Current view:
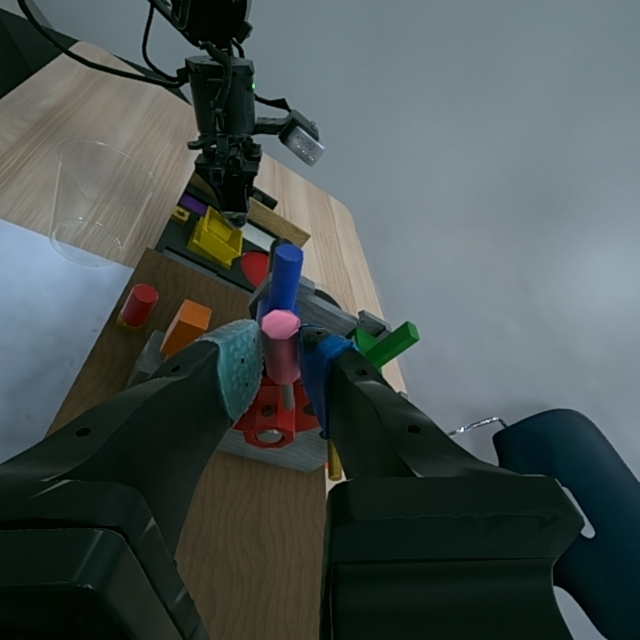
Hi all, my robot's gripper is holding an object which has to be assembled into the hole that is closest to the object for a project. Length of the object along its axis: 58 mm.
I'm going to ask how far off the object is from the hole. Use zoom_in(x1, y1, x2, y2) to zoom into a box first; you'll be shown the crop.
zoom_in(230, 340, 330, 440)
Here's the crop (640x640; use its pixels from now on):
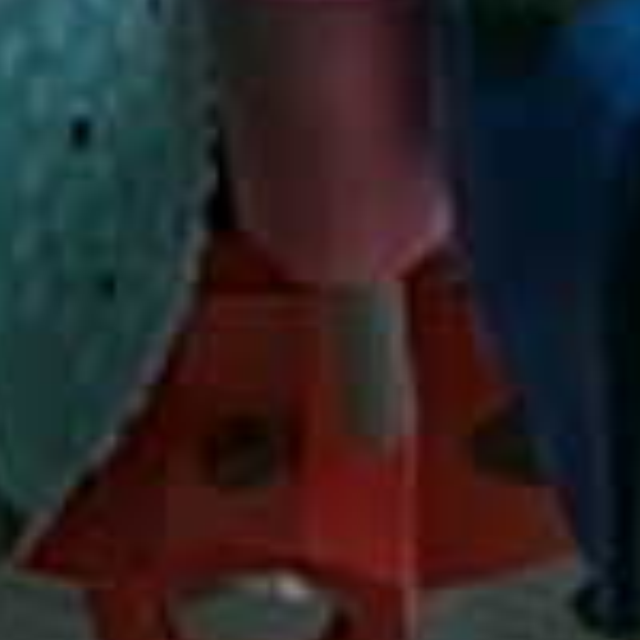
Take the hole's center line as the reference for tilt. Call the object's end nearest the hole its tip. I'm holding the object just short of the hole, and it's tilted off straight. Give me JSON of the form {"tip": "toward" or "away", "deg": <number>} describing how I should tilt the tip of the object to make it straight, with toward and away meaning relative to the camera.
{"tip": "toward", "deg": 5}
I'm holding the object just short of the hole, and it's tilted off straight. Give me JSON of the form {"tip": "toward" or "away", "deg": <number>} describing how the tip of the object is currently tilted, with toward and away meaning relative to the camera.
{"tip": "away", "deg": 5}
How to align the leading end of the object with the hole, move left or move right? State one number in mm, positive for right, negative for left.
-9
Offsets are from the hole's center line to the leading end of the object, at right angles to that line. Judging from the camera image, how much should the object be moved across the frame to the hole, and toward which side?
9 mm toward the left
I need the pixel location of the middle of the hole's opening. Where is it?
[237, 454]
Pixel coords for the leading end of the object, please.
[372, 431]
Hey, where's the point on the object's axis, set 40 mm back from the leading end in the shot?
[340, 102]
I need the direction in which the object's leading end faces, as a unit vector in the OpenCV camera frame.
[-0.03, 0.64, 0.77]
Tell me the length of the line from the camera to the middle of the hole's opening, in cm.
15.9 cm
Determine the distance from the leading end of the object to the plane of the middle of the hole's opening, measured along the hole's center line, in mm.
1 mm
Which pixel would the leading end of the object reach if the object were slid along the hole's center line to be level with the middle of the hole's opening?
[373, 441]
